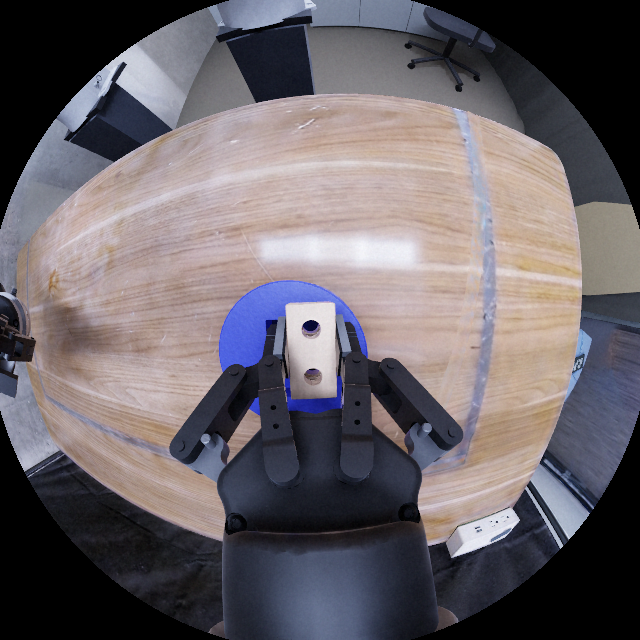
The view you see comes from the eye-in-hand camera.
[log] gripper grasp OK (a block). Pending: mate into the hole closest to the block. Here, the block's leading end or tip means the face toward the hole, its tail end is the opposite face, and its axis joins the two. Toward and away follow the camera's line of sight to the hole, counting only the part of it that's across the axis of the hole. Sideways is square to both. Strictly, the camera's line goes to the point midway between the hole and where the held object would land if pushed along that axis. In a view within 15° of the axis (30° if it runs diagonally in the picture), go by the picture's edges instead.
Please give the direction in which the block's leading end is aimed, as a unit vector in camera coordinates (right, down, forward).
[-0.06, -0.11, 0.99]
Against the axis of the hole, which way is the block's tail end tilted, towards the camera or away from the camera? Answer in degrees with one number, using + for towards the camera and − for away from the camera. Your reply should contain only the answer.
5
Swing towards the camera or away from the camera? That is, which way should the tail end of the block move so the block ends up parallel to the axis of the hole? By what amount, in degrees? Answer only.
away, 5°
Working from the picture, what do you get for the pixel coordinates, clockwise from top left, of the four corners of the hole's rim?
[265, 319], [307, 318], [311, 397], [272, 396]
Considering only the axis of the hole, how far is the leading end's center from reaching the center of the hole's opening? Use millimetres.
3.6 mm
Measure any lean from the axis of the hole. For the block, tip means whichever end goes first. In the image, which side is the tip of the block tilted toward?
Left
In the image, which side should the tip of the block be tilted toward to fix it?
Right
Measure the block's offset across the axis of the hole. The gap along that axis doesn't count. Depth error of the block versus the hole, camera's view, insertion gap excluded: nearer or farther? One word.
nearer
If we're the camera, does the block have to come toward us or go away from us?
away from us
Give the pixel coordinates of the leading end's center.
[311, 343]
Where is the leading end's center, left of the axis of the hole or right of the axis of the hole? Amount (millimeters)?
right, 8.7 mm
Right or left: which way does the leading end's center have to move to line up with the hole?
left
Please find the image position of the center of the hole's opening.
[288, 360]
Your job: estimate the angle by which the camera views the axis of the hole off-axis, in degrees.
21°
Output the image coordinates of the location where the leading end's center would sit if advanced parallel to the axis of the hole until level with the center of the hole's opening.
[311, 342]
